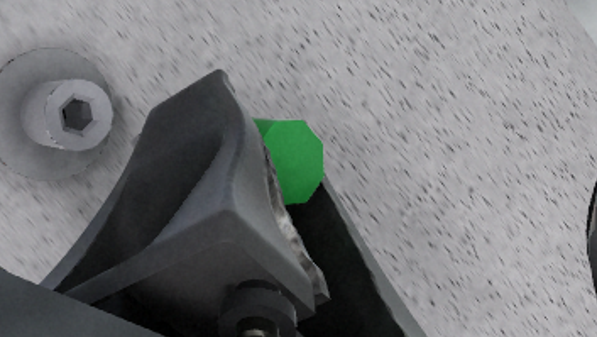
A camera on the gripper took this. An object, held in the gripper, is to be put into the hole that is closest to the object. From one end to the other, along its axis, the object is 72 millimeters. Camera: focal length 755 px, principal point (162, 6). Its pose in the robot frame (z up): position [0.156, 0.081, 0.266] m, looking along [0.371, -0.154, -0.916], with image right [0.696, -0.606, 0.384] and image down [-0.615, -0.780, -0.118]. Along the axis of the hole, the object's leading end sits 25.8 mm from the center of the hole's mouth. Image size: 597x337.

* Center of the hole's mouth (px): (78, 114)
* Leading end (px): (135, 142)
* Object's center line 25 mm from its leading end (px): (177, 148)
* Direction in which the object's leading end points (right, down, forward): [-0.45, 0.11, 0.89]
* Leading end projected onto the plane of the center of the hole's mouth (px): (106, 139)
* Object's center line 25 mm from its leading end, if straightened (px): (171, 147)
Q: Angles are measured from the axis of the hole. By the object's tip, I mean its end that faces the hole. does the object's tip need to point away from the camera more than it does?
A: yes
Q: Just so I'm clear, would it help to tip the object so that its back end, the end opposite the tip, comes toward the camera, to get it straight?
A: Yes
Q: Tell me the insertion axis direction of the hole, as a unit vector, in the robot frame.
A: [0.00, 0.00, -1.00]
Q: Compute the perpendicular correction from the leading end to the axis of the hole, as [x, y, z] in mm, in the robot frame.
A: [-1.8, 11.4, 0.0]
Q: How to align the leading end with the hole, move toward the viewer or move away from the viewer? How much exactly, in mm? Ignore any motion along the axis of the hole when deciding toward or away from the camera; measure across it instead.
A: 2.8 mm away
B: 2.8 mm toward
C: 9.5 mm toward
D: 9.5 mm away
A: C
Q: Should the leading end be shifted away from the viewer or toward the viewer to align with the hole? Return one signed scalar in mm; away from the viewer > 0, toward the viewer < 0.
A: -9.5
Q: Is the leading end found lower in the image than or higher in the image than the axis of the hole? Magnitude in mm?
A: 6.5 mm lower
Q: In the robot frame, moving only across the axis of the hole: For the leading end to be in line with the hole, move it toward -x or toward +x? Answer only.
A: -x
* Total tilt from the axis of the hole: 4°
